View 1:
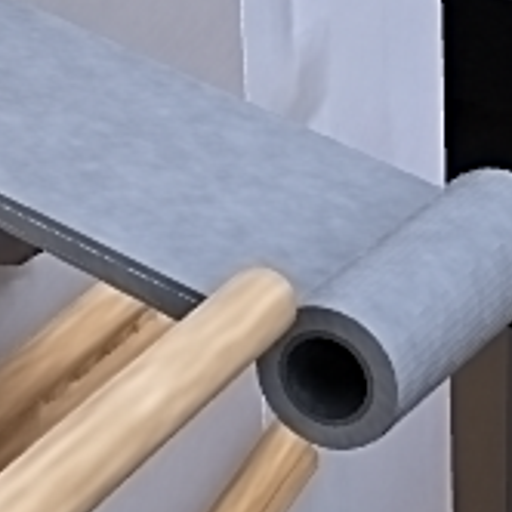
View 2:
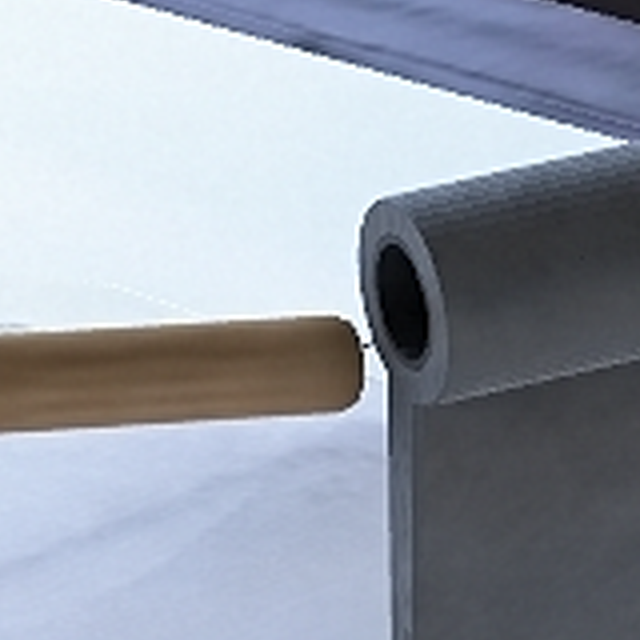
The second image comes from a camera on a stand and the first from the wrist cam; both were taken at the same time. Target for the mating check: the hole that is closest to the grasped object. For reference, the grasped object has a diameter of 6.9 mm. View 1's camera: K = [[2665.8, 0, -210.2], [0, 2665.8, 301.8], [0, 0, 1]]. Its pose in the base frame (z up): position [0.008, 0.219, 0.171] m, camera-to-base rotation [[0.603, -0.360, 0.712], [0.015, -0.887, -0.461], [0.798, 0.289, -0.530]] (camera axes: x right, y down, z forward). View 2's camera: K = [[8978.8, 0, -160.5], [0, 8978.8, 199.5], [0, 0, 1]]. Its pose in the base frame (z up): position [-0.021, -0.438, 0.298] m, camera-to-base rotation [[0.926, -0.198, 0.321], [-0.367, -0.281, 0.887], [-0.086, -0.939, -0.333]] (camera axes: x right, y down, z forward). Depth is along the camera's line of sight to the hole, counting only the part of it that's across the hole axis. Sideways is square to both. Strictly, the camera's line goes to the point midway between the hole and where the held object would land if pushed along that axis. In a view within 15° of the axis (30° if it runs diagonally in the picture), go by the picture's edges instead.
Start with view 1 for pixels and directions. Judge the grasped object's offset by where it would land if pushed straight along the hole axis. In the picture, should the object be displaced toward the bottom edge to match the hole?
Yes
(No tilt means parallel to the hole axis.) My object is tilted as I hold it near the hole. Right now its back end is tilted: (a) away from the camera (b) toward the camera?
b
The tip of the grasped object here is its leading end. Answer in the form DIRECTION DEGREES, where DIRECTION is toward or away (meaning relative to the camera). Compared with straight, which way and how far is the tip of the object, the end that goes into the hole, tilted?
away 9
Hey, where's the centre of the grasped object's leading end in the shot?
(265,298)
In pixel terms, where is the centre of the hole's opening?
(325,378)
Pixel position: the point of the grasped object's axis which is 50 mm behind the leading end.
(42,495)
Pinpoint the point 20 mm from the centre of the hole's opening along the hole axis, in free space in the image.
(221,464)
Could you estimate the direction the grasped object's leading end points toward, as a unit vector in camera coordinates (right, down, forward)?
[0.49, -0.31, 0.81]
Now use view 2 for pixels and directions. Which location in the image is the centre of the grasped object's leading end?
(352,363)
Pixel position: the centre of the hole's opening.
(402,302)
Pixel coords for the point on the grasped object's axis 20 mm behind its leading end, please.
(80,379)
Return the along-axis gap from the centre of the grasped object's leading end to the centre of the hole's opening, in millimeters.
1.2 mm
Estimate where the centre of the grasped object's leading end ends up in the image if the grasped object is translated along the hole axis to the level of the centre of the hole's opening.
(367,359)
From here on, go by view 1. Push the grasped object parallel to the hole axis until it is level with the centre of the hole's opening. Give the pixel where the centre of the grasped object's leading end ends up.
(271,294)
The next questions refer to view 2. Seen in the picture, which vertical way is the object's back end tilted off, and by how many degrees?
Up, 9°
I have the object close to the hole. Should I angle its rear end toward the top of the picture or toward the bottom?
Bottom
